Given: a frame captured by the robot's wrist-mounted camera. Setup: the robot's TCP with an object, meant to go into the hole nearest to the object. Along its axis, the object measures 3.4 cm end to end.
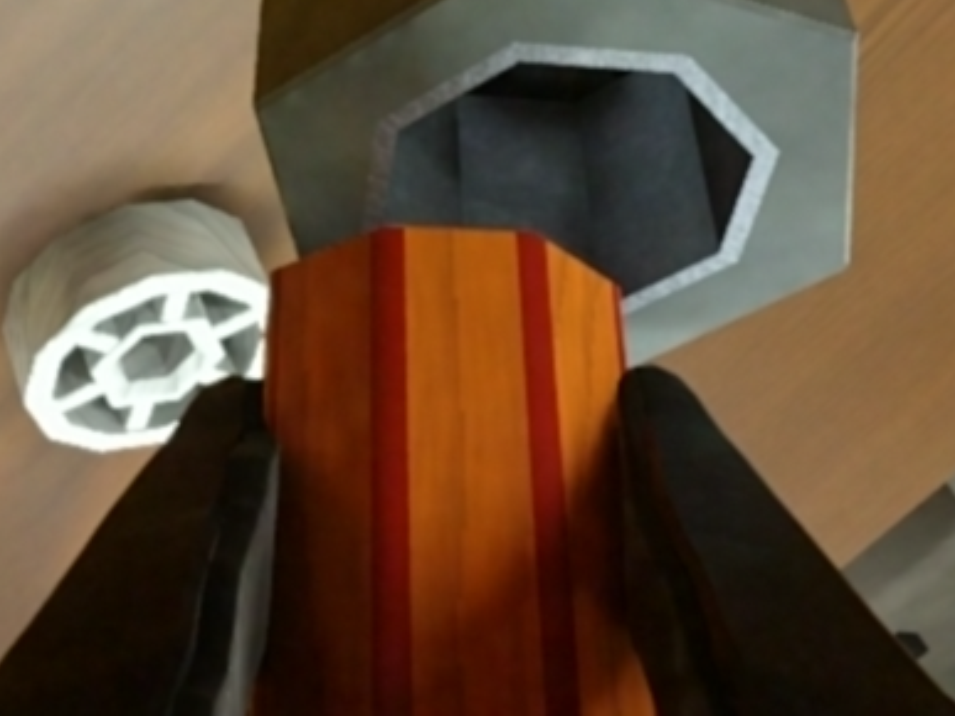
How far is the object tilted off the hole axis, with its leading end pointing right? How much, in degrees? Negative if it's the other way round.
+1
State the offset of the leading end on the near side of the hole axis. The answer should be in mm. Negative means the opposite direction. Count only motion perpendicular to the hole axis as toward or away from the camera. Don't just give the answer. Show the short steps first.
Leading end at [436, 308], hole at [564, 194]
Gap along the axis ≈ 7.4 mm
Pushed straight in, it lands at [433, 218]
Its miss has a component of 15.2 px to the far side
Scale that way ≈ 10.44 px/mm
Offset = 15.2 / 10.44 = 1.5 mm
So: -1.5
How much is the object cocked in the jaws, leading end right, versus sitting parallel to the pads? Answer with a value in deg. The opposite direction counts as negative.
0
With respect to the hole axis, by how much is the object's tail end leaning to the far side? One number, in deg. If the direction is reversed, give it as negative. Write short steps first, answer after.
If it were straight, the object would be seen about 51° from end-on
It's seen about 64° from end-on
Its tail end leans 64 - 51 = 13° to the far side, so its leading end points to the near side
So: +13
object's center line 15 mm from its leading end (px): [443, 552]
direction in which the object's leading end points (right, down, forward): [0.00, -0.80, 0.59]
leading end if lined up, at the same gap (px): [574, 284]
